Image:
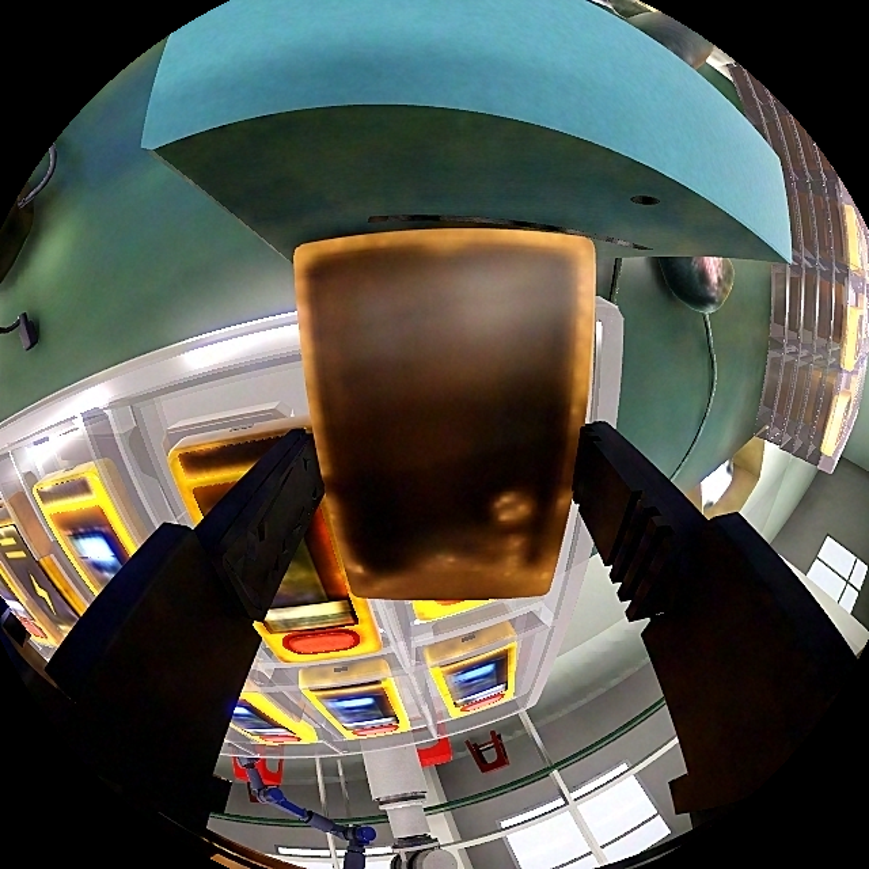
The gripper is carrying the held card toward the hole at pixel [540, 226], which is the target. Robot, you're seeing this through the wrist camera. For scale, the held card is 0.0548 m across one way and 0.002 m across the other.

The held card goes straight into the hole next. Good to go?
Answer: No. Turn the held card 17° clockwise, as seen from its tail end. Move the held card 17 mm to the right and 6 mm further from the camera. Then guide it straight in.
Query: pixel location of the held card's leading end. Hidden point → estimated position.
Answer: x=443, y=229
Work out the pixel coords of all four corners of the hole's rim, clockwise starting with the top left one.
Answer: x=389, y=215, x=644, y=246, x=633, y=247, x=386, y=221
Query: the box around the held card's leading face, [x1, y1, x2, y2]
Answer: [294, 237, 593, 247]
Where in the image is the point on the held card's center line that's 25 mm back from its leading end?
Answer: x=447, y=366
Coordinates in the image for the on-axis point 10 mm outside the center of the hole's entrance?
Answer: x=542, y=276
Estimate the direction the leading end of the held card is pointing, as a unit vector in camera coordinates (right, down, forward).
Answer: [-0.03, -0.92, -0.39]
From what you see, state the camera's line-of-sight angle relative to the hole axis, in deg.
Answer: 77
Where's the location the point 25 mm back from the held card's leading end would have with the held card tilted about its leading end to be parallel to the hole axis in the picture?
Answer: x=450, y=366
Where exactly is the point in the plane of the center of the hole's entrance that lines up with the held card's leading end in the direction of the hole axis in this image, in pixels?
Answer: x=443, y=221
